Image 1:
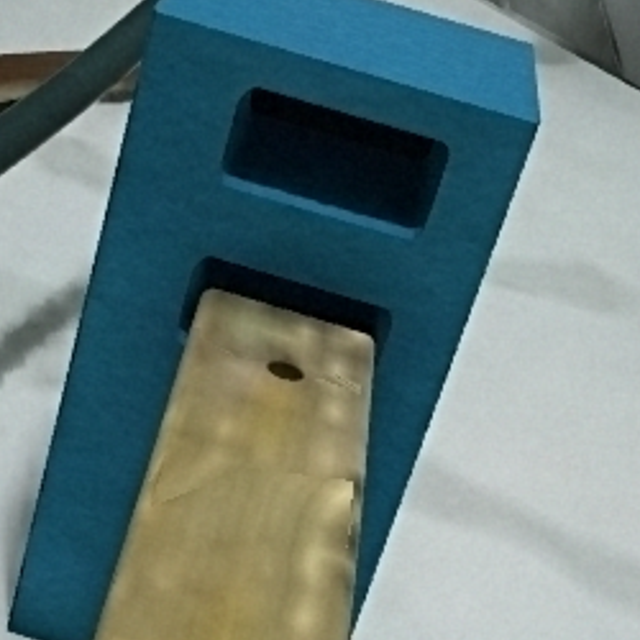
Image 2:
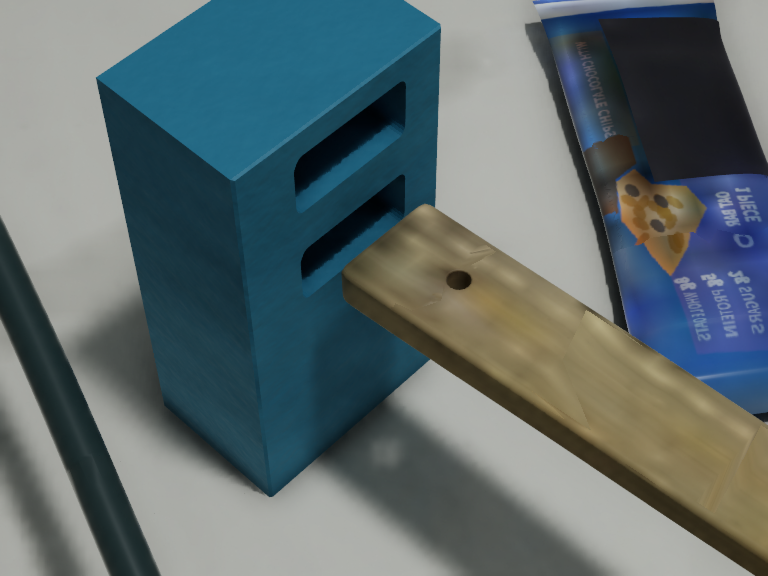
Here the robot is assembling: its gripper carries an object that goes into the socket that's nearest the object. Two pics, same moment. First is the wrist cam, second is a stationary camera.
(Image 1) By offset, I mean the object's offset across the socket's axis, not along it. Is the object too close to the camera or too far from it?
Too close
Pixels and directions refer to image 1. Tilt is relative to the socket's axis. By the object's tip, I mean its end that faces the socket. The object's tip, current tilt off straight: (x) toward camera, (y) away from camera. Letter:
y
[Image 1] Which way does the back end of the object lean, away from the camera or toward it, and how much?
Toward the camera, 1.6 degrees.
